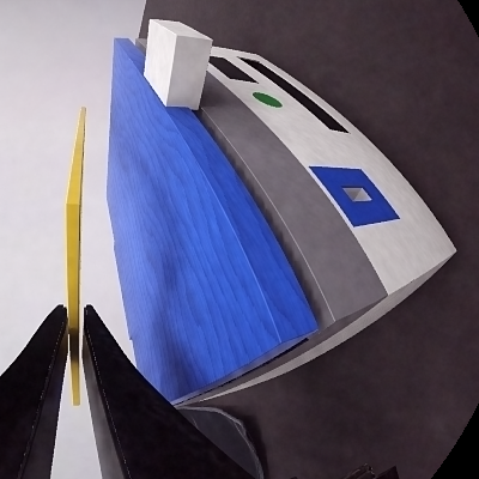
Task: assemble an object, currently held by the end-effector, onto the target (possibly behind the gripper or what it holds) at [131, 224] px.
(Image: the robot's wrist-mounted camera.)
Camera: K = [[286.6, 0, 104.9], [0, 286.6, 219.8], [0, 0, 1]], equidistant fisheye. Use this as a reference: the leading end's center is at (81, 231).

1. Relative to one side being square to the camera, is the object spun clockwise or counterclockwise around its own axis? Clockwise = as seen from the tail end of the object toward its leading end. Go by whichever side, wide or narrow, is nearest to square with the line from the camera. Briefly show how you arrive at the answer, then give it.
Across its leading end, its midline runs from (80, 301) to (84, 129)
Square to the camera, that would run from (79, 329) to (84, 133)
So it's rolled about 33° clockwise
So: Clockwise
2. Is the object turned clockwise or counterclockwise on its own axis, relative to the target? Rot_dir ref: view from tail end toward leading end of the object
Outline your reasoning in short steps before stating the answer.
Across its leading end, its midline runs from (80, 301) to (84, 129)
Matched to the target, that would run from (80, 281) to (83, 144)
So it's rolled about 17° counterclockwise
So: Counterclockwise
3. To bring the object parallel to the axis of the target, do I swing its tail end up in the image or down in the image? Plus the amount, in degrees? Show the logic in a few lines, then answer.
Leading end at (81, 231)
10 mm back along its center line: (61, 230)
If it were straight, that would be at (61, 232)
The difference has a component of 1.9 px up in the image
At about 1.94 px/mm, that's 1.9 / 1.94 = 1.0 mm
Its tail end leans asin(1.0 / 10) = 6° that way, so its leading end points down in the image
So: 6 degrees down
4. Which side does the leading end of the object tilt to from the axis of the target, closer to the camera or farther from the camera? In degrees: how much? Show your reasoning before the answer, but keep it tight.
If it were straight, the object would be seen about 89° from end-on
It's seen about 90° from end-on
Its tail end leans 90 - 89 = 1° farther from the camera, so its leading end points closer to the camera
So: 1 degree closer
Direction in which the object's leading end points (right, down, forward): [1.00, 0.03, 0.08]
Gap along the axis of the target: 26.8 mm
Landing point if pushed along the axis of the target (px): (132, 227)
